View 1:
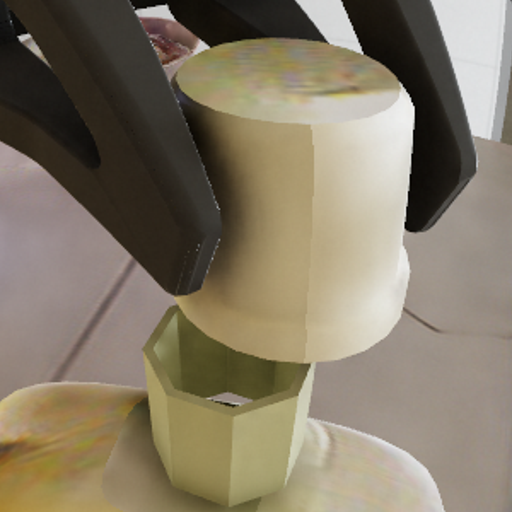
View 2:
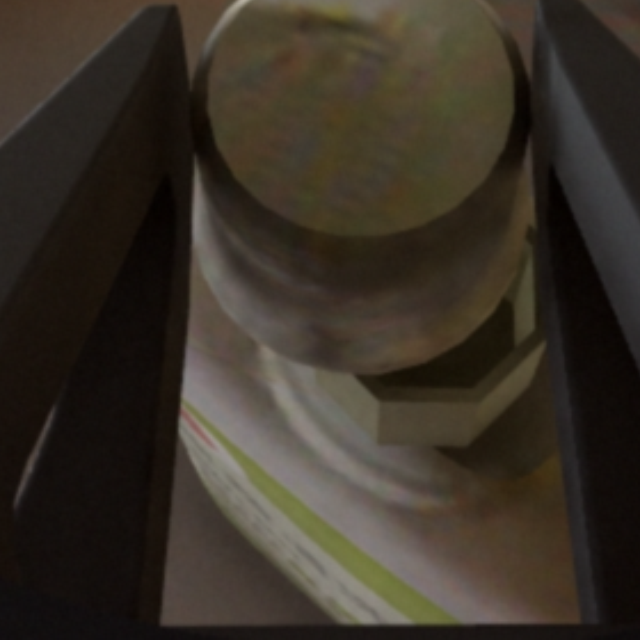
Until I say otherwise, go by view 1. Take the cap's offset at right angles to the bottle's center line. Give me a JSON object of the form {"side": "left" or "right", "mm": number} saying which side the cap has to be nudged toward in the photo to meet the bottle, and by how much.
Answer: {"side": "left", "mm": 7.4}
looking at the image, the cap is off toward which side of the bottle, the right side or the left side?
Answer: the right side
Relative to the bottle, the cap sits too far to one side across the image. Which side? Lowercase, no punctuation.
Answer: right
